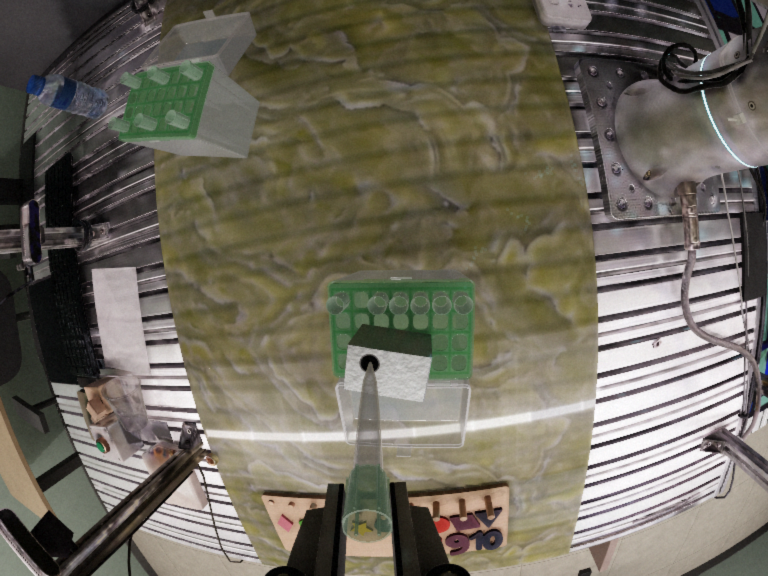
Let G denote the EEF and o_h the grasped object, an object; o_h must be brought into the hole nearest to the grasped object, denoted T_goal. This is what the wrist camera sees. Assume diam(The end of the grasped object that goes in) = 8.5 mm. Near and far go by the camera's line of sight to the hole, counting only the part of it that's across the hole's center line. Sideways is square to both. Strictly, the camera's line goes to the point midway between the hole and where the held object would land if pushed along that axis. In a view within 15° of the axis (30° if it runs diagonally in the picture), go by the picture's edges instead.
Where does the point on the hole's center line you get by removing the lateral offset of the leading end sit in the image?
(369, 364)
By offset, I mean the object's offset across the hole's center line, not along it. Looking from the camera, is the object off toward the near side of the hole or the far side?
Near side
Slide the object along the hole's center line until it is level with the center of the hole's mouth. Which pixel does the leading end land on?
(370, 361)
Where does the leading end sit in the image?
(370, 362)
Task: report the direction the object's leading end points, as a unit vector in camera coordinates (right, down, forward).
[-0.03, -0.11, 0.99]
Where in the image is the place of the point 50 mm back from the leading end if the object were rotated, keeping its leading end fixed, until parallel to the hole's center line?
(356, 394)
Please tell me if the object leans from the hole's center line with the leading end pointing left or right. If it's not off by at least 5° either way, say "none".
Left
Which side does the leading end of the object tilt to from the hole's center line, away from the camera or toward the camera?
Away
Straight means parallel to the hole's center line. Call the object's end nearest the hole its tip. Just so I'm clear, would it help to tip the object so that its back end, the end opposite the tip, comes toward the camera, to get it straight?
No
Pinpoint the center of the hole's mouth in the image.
(369, 363)
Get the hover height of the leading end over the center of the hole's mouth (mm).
2.3 mm
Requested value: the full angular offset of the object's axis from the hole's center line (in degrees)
9°
